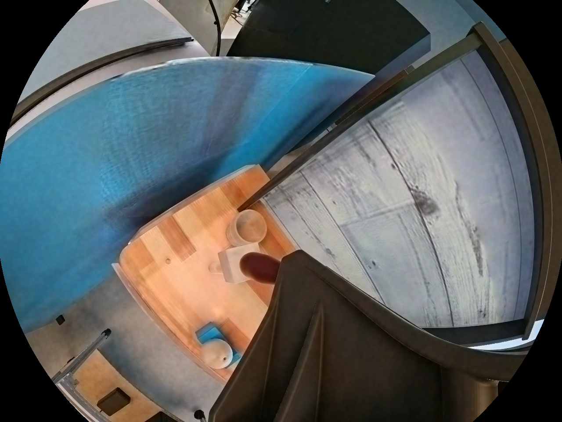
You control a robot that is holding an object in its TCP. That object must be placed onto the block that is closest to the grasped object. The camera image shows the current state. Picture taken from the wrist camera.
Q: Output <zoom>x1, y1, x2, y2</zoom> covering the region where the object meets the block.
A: <zoom>200, 200, 320, 320</zoom>
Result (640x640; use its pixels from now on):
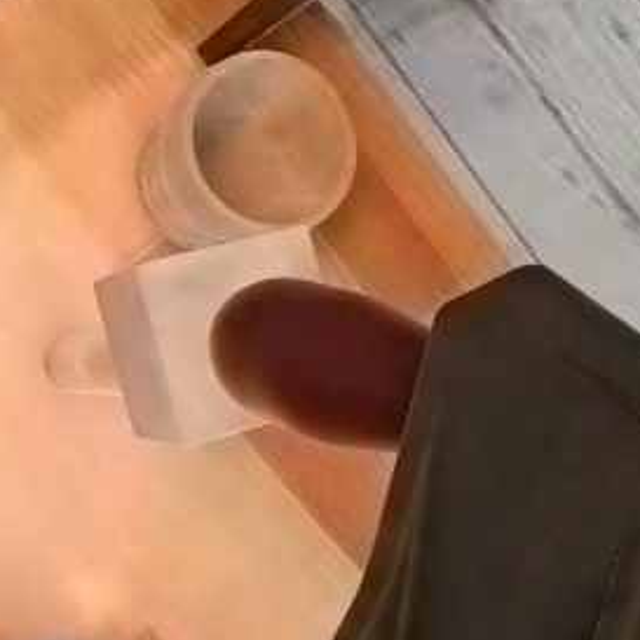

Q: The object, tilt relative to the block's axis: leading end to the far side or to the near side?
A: Near side

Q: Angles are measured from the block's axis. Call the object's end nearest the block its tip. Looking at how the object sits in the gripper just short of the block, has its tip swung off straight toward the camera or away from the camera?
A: Its tip has swung 4° toward the camera.

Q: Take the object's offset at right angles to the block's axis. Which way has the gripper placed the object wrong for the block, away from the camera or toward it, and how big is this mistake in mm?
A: Toward the camera, 4.4 mm.

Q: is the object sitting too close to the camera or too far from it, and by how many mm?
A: too close to the camera, 4.4 mm

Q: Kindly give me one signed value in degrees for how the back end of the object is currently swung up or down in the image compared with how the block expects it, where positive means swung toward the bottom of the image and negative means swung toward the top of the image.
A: +12°
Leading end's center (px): [260, 341]
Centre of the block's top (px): [249, 331]
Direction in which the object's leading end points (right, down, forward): [-0.58, 0.08, 0.81]
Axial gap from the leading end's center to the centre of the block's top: 15.4 mm
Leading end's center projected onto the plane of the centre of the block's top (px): [222, 345]
